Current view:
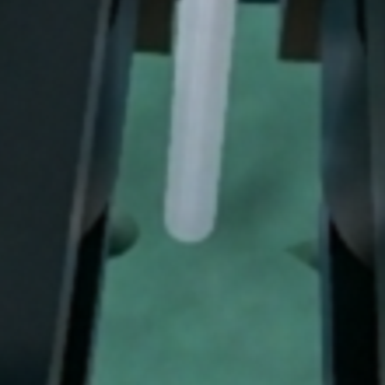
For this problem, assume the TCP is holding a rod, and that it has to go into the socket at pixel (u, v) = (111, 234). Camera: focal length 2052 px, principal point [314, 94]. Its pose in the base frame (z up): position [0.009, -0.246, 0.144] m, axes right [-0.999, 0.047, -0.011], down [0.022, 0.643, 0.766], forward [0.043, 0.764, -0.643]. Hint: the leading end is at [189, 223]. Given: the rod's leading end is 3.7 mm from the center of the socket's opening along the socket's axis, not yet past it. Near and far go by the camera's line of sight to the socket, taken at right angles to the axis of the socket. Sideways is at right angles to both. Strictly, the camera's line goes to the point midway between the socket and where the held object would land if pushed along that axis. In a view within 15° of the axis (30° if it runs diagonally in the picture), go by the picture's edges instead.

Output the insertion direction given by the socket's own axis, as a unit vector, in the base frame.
[-0.13, 0.99, 0.00]
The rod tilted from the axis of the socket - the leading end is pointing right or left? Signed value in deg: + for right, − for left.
-11
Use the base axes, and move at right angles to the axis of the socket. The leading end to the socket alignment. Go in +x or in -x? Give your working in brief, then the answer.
Move right ≈ -6.8 mm, along [-0.93, -0.12, -0.36]
Move away from the camera ≈ 5.2 mm, along [0.35, 0.05, -0.93]
x: -6.8 × -0.93 + 5.2 × 0.35 = 8.1 mm
Final answer: +x
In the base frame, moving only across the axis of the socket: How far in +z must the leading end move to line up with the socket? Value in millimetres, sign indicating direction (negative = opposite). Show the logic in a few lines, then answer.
Move right ≈ -6.8 mm, along [-0.93, -0.12, -0.36]
Move away from the camera ≈ 5.2 mm, along [0.35, 0.05, -0.93]
z: -6.8 × -0.36 + 5.2 × -0.93 = -2.4 mm
Final answer: -2.4
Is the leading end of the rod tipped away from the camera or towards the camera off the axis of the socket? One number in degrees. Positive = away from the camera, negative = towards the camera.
13
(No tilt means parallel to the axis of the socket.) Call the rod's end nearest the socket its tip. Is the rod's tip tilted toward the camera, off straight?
No.
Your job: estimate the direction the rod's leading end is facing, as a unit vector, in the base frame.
[0.14, 0.98, -0.14]
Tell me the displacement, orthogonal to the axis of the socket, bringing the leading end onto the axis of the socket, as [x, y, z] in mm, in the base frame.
[8.2, 1.1, -2.4]
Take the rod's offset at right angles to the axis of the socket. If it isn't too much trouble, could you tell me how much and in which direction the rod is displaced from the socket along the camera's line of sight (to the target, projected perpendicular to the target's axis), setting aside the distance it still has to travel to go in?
5.2 mm toward the camera
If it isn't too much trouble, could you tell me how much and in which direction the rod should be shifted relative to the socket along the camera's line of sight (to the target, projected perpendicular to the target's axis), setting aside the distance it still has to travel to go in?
5.2 mm away from the camera
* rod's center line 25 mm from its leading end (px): [202, 70]
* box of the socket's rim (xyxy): [82, 210, 139, 258]
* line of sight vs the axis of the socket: 39°
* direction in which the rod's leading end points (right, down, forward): [-0.09, 0.53, 0.84]
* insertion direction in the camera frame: [0.17, 0.63, 0.75]
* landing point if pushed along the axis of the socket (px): [198, 247]
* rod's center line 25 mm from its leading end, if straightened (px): [119, 37]
